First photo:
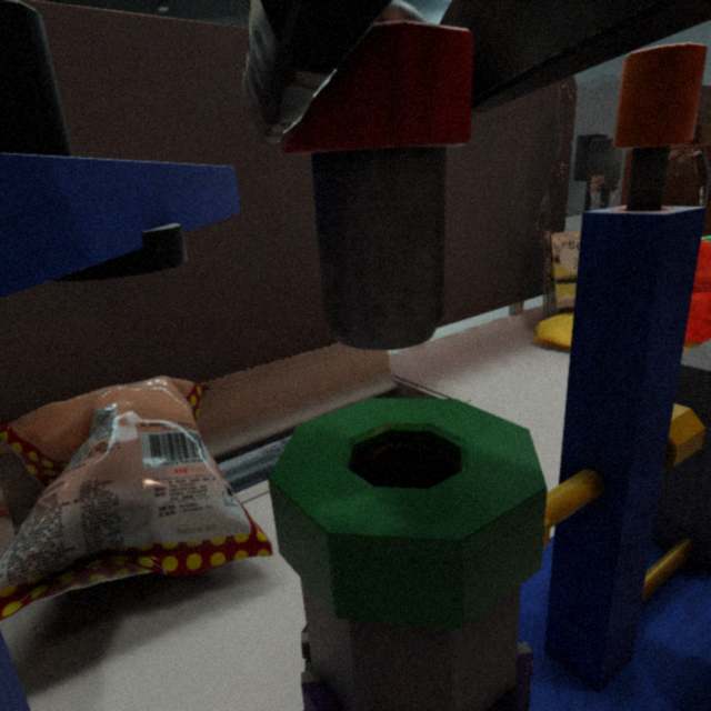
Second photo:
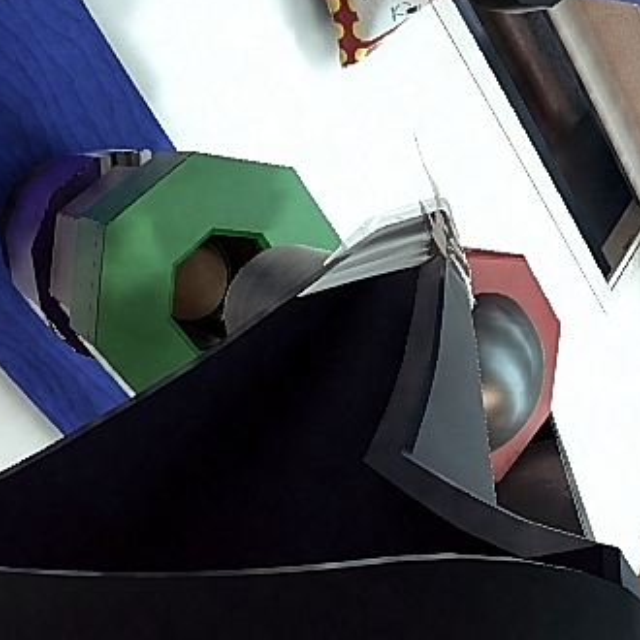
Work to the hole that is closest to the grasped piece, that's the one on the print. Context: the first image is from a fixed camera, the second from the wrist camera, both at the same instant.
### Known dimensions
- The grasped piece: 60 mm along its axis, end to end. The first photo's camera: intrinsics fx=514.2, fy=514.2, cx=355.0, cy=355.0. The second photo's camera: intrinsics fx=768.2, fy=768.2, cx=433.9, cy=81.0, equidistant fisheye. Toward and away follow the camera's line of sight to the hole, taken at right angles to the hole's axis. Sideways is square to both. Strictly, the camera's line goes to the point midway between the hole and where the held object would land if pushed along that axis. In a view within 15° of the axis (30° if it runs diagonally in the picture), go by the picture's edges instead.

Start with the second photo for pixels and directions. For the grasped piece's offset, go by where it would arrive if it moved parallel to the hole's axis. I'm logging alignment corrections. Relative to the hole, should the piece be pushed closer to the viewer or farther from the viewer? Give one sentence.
It should be pushed farther from the viewer.
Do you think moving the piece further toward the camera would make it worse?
Yes
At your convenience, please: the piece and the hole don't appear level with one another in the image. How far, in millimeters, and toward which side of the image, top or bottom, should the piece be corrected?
Toward the bottom, 0.6 mm
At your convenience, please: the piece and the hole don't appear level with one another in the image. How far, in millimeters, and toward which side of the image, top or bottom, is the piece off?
Toward the top, 0.6 mm
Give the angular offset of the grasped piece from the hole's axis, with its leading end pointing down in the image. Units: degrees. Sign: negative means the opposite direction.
-0.7
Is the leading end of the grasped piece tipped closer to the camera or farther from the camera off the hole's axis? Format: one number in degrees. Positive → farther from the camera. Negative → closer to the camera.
0.5
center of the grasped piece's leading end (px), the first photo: (383, 334)
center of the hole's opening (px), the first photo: (404, 452)
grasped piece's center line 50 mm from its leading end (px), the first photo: (375, 65)
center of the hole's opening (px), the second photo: (230, 295)
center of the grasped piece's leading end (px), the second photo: (274, 307)
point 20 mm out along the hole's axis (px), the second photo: (274, 311)
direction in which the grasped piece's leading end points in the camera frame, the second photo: [-0.66, 0.06, 0.75]
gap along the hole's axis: 32.9 mm
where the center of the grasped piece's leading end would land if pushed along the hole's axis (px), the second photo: (199, 280)
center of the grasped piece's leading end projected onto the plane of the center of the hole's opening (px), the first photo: (389, 469)
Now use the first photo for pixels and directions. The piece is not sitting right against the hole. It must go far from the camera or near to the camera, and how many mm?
Far from the camera, by 7.5 mm.
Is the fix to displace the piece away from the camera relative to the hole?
Yes
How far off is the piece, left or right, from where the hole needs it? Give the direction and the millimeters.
3.6 mm left
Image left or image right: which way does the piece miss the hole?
Image left
